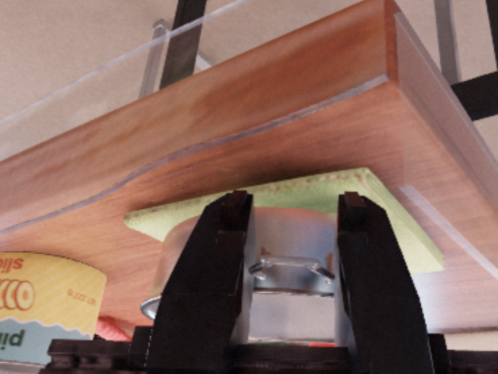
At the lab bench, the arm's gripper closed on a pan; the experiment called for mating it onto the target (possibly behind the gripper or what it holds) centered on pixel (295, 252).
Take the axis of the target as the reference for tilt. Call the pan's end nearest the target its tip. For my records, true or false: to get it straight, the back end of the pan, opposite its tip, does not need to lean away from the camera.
True
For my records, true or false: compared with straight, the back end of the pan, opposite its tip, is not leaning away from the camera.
False
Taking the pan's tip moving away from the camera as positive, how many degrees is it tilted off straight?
-2°
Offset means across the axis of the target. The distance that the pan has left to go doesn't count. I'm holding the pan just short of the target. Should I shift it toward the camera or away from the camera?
I should shift it away from the camera.
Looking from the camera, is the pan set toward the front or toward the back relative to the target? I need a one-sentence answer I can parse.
It is set toward the front.
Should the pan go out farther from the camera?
Yes
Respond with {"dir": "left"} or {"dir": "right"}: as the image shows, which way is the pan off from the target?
{"dir": "left"}
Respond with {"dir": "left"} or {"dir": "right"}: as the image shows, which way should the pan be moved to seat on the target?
{"dir": "right"}
